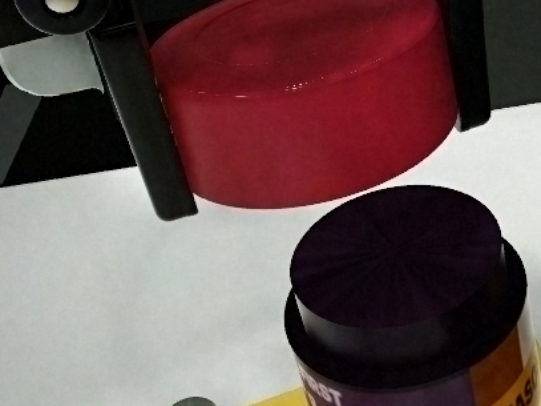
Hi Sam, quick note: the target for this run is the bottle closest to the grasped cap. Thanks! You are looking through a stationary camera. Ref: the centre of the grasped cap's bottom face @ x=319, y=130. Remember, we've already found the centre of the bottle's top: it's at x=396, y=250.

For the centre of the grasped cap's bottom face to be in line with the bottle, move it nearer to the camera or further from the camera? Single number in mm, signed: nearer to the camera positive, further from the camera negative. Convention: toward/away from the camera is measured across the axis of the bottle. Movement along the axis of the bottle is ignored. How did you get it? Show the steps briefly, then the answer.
Leading end at x=319, y=130, bottle at x=396, y=250
Gap along the axis ≈ 32.1 mm
Pushed straight on, it lands at x=354, y=267
Its miss has a component of 6.5 px nearer to the camera
Scale that way ≈ 3.3 px/mm
Offset = 6.5 / 3.3 = 2.0 mm
Answer: -2.0
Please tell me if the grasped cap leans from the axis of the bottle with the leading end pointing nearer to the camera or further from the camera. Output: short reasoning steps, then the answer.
Leading end at x=319, y=130
20 mm back along its center line: x=292, y=25
If it were straight, that would be at x=293, y=30
The difference has a component of 4.7 px further from the camera
At about 2.64 px/mm, that's 4.7 / 2.64 = 1.8 mm
Its upper end leans asin(1.8 / 20) = 5° that way, so its leading end points nearer to the camera
Answer: nearer
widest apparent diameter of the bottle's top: 216 px
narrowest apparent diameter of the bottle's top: 138 px
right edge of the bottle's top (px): x=499, y=223
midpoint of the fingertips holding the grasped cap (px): x=321, y=153
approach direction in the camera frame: [0.11, 0.83, 0.54]
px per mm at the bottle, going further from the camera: 3.3
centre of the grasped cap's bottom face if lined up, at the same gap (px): x=365, y=113
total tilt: 5°
